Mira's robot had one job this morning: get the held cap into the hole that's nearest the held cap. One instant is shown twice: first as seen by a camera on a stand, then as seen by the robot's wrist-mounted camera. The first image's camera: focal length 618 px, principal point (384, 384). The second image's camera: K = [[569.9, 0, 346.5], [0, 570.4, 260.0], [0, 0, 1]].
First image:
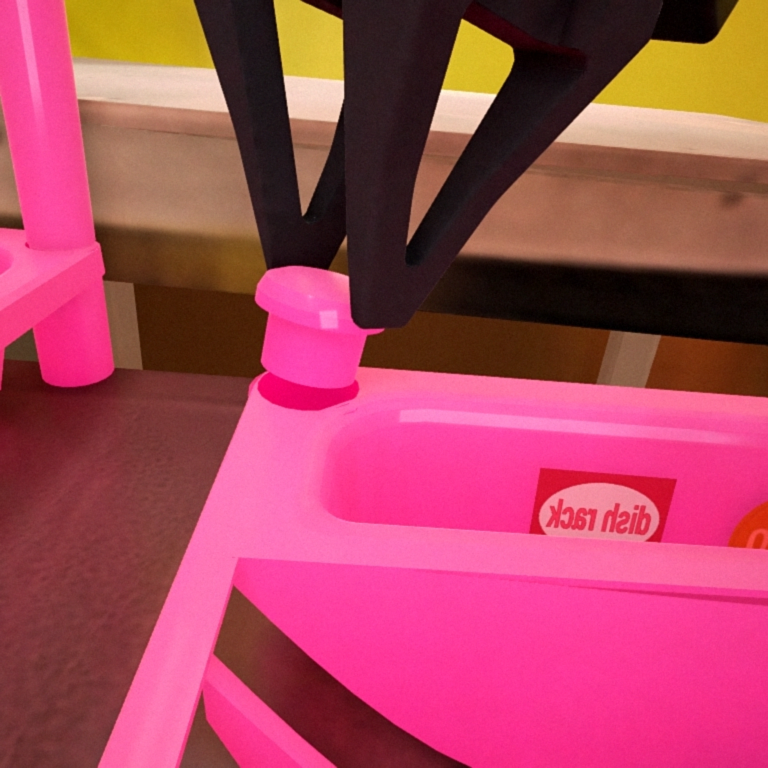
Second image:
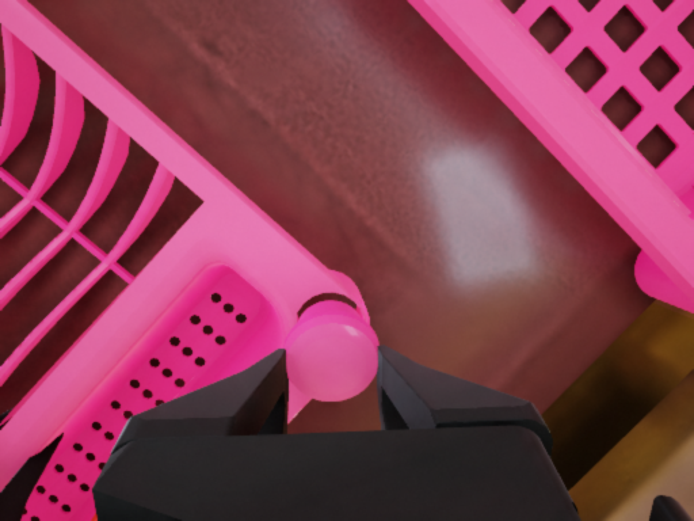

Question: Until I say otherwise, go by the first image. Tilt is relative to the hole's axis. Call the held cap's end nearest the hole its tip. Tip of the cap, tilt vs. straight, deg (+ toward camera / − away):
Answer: 7°
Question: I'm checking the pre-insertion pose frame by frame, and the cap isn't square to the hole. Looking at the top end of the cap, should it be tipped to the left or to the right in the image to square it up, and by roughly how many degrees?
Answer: To the left, about 10°
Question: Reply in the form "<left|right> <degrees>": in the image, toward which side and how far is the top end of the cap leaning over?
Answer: right 10
